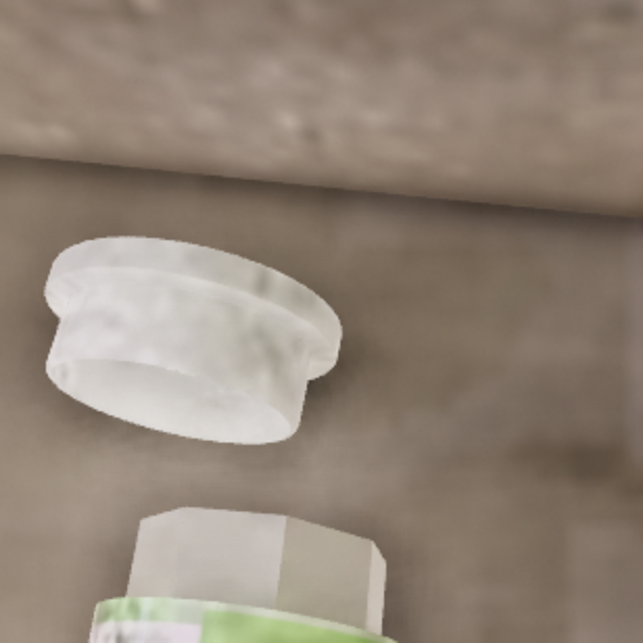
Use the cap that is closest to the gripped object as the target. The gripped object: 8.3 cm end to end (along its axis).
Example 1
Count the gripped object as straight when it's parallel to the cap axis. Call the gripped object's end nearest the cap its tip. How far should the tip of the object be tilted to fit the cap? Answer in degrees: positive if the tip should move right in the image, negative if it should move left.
+3°
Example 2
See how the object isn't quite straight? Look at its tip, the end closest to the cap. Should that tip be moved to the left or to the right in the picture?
Right
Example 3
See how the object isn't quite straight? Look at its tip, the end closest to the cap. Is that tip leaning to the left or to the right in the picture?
Left
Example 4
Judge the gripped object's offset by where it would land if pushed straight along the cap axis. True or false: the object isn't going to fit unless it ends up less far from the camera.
False
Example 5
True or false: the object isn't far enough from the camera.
True
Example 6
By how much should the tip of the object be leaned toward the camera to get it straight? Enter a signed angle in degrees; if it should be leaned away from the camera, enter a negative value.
4°
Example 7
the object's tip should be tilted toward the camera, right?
yes
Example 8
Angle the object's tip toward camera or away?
toward
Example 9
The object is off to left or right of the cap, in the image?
Right
